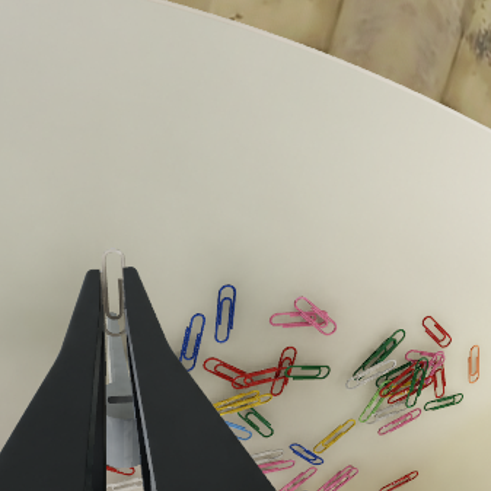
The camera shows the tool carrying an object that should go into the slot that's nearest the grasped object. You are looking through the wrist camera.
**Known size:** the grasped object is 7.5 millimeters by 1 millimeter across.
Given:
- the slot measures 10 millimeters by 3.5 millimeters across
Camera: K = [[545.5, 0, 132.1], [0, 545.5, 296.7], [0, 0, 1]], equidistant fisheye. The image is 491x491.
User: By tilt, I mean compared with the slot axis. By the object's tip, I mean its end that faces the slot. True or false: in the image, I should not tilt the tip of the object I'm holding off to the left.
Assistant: False
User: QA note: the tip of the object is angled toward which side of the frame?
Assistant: Right
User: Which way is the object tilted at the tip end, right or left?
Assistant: Right
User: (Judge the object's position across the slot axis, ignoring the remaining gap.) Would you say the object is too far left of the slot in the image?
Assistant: Yes
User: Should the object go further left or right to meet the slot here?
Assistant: right
